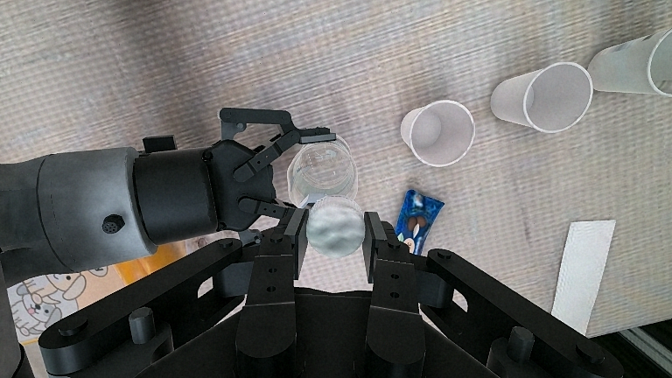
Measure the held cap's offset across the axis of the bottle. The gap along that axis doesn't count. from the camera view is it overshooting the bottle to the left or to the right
to the right
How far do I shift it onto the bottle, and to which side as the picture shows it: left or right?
11.2 mm to the left
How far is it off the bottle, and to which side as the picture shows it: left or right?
11.2 mm to the right
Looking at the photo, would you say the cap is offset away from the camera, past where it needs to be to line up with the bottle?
No
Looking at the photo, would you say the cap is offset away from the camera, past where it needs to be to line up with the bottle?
No
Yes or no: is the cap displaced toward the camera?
Yes
